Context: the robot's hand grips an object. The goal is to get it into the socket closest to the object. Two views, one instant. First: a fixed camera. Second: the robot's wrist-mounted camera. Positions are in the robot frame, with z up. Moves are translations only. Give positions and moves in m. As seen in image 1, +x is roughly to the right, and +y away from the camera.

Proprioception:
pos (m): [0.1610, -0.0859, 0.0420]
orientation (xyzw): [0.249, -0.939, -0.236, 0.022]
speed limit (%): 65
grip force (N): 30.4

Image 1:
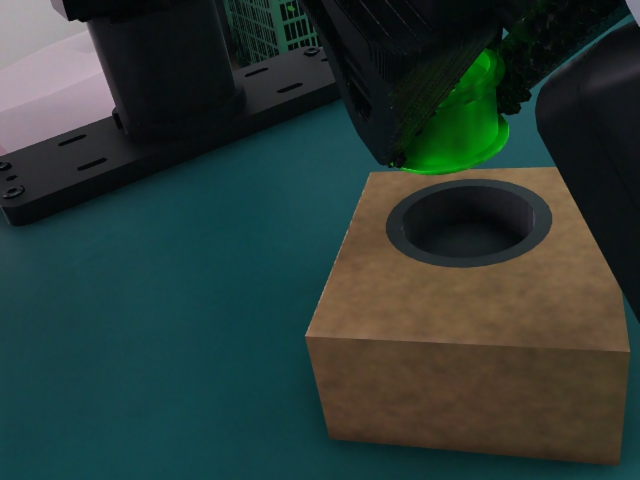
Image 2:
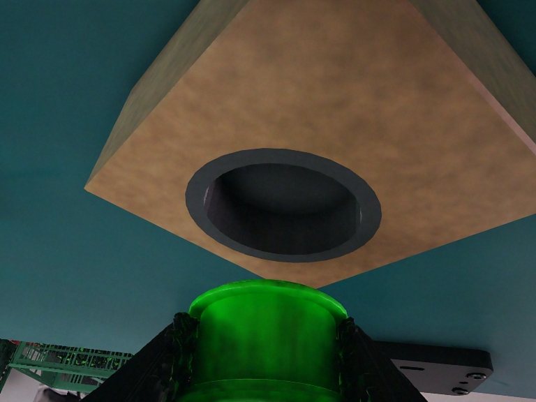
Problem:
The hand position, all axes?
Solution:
[0.1610, -0.0859, 0.0420]
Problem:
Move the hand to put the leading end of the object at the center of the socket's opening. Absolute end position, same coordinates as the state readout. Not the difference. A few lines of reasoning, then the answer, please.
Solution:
Now at [0.1610, -0.0859, 0.0420]
Move by [0.0041, -0.0085, -0.0198]
x: 0.1610 + 0.0041 = 0.1651
y: -0.0859 - 0.0085 = -0.0944
z: 0.0420 - 0.0198 = 0.0222
Final answer: [0.1651, -0.0944, 0.0222]
